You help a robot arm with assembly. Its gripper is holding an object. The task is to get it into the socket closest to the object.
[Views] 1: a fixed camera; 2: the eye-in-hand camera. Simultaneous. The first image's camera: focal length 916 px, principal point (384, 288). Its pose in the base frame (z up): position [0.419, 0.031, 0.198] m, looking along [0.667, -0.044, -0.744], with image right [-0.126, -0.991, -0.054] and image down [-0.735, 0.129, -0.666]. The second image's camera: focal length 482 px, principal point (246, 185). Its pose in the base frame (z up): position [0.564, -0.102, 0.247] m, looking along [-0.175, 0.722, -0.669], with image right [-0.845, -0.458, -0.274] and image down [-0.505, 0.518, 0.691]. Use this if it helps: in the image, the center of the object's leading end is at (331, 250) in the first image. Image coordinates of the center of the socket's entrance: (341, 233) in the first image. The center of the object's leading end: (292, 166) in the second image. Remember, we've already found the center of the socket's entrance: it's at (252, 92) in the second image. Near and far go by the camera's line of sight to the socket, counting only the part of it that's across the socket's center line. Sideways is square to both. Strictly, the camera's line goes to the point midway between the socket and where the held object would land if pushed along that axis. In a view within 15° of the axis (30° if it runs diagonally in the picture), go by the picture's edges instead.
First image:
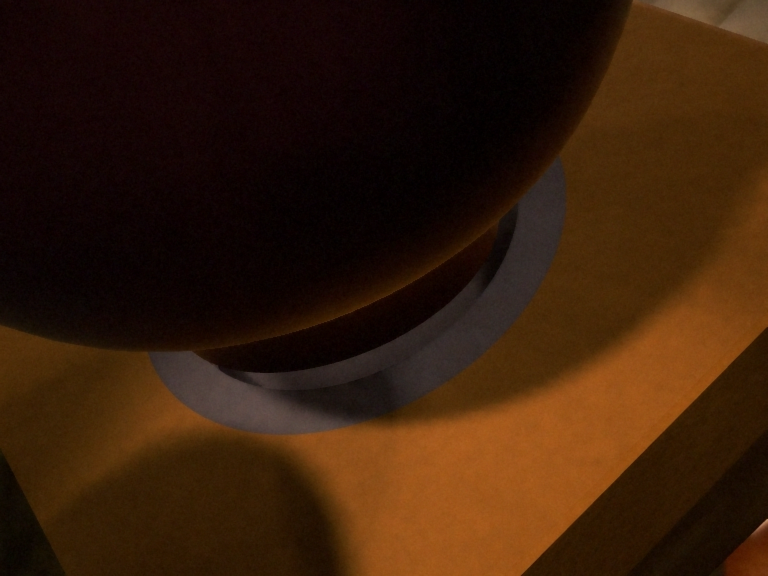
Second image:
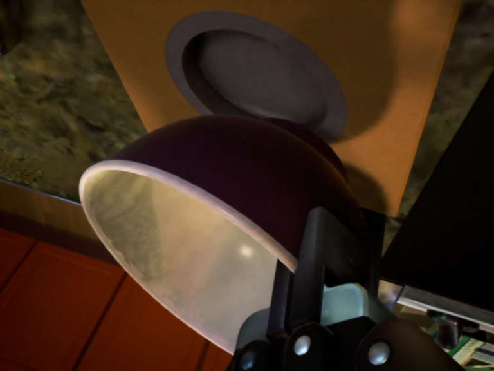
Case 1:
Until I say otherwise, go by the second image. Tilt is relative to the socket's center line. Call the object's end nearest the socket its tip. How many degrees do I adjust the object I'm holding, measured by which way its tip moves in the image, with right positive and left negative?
-10.5°

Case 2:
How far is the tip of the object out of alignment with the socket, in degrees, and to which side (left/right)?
10.5 degrees, right

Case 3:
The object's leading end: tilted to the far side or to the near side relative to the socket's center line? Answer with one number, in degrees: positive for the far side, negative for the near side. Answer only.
6.7
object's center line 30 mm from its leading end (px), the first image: (255, 72)
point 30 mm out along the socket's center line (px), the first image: (272, 120)
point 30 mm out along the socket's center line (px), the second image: (223, 145)
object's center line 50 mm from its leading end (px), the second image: (226, 255)
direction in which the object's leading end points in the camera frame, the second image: [0.53, -0.67, 0.51]
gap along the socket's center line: 25 mm
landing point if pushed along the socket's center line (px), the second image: (312, 121)
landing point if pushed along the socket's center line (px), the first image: (389, 341)

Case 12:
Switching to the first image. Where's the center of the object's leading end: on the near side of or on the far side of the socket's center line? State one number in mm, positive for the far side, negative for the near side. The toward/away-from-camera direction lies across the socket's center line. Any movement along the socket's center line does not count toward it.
-30

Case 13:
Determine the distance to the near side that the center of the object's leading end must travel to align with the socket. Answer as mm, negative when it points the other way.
-30

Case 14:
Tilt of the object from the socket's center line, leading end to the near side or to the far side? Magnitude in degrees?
near side, 9.8°
